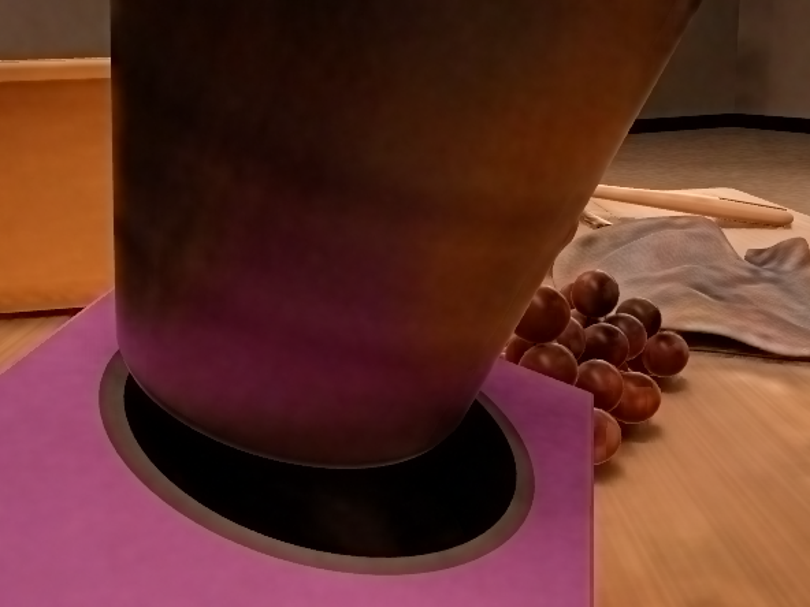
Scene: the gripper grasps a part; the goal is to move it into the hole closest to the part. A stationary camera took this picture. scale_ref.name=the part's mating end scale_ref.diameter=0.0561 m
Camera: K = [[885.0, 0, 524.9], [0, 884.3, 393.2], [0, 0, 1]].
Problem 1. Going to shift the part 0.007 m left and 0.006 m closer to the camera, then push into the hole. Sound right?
No. That move goes the wrong way. Move the part 0.007 m right and 0.006 m closer to the camera. Then slide it straight in.
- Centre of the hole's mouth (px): (335, 419)
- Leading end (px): (299, 369)
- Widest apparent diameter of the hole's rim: 403 px
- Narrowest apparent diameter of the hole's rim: 221 px
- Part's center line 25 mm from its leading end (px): (340, 218)
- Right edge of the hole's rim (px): (516, 472)
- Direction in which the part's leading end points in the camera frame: [-0.34, 0.81, 0.47]
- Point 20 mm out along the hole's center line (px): (373, 303)
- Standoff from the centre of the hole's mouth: 0.003 m
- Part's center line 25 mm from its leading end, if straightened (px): (344, 219)
